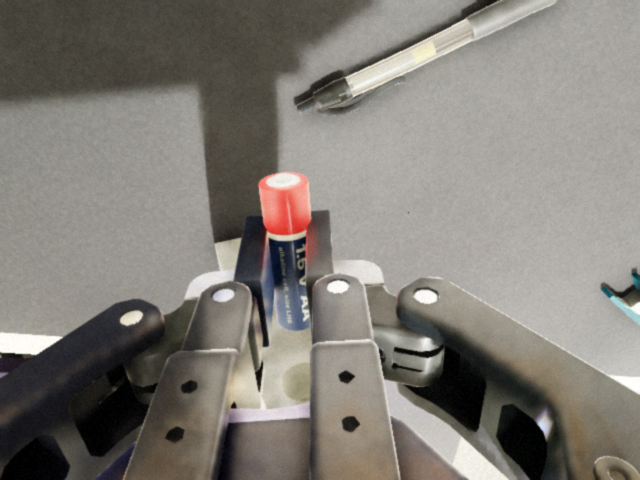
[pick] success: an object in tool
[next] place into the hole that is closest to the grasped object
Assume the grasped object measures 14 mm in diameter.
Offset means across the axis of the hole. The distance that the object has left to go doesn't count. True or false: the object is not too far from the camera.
False
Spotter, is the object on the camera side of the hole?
No
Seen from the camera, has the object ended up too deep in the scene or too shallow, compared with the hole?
Too deep
